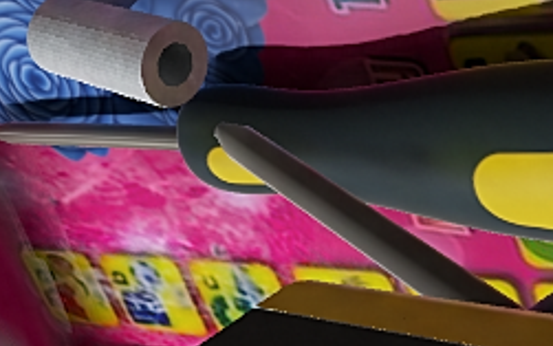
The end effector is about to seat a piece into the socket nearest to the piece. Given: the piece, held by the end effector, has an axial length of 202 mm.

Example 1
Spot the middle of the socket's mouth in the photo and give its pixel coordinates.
x=175, y=64
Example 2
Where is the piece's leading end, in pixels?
x=222, y=130
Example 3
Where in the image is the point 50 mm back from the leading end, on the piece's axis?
x=387, y=244
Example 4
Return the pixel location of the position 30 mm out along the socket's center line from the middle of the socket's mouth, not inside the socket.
x=284, y=93
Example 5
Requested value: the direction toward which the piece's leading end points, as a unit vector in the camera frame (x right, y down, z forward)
[-0.43, -0.24, 0.87]
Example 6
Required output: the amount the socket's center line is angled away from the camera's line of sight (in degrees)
40 deg
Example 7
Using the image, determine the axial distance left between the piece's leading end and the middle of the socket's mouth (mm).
19 mm
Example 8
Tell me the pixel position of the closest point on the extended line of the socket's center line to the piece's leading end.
x=240, y=82
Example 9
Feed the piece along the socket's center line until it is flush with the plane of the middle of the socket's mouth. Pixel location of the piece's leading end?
x=157, y=109
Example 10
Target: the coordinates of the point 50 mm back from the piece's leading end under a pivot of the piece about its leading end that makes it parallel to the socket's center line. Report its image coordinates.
x=444, y=200
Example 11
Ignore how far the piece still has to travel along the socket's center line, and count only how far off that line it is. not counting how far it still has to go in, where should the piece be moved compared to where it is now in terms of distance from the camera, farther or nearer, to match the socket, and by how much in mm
farther, 1 mm
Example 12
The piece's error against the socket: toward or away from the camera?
Toward
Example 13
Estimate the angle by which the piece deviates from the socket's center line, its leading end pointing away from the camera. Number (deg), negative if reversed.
10
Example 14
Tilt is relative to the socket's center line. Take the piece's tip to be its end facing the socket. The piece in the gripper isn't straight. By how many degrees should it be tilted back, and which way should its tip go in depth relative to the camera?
10°, tip toward the camera
